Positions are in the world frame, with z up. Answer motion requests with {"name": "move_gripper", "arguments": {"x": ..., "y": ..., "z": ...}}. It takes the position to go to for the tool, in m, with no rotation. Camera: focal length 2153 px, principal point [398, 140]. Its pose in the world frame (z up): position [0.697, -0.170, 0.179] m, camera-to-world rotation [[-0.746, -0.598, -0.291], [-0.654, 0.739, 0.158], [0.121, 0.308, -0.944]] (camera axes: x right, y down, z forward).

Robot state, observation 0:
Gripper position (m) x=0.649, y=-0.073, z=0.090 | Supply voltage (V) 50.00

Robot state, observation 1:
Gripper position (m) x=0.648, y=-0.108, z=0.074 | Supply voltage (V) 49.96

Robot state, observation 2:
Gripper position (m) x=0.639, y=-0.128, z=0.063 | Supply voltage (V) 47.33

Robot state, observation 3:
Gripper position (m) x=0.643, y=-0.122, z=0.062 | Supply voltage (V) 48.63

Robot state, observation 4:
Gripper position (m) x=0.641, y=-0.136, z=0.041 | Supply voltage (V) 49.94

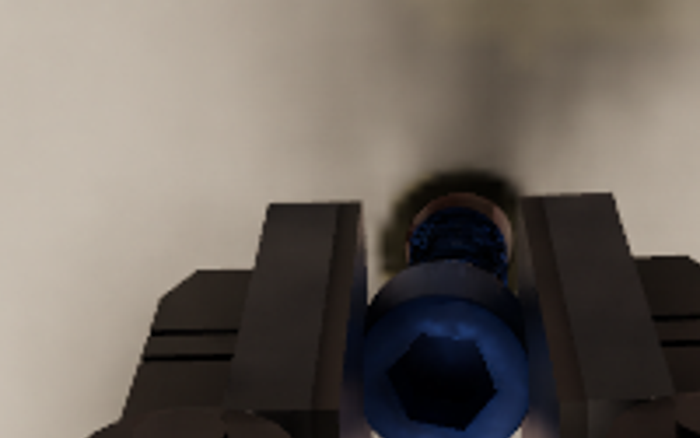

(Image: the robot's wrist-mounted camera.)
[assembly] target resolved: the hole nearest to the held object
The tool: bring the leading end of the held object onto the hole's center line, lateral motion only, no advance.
{"name": "move_gripper", "arguments": {"x": 0.641, "y": -0.136, "z": 0.041}}
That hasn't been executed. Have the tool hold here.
{"name": "move_gripper", "arguments": {"x": 0.641, "y": -0.136, "z": 0.041}}
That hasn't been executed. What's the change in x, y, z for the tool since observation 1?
x=-0.007, y=-0.028, z=-0.033
